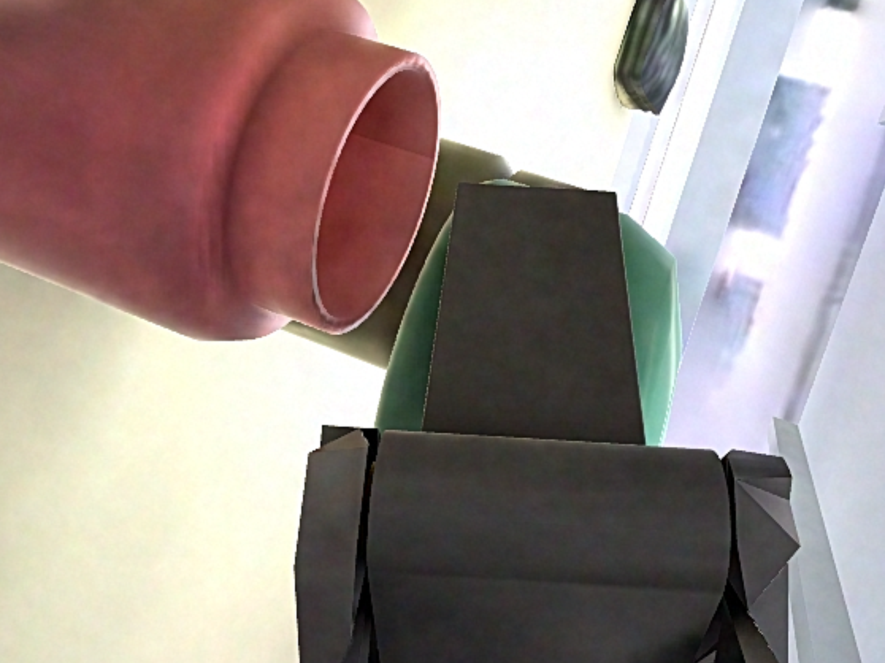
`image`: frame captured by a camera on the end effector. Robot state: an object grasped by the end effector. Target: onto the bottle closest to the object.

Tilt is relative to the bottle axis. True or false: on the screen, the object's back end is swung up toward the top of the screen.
True

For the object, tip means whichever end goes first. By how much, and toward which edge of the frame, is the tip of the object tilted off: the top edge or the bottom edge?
4° toward the bottom edge

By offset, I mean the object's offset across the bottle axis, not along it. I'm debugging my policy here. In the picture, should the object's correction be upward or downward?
Upward

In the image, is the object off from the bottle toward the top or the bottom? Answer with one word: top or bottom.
bottom

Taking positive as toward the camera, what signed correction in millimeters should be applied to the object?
-1.9 mm

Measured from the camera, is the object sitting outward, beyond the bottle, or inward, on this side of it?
Inward

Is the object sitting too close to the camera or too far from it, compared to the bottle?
Too close
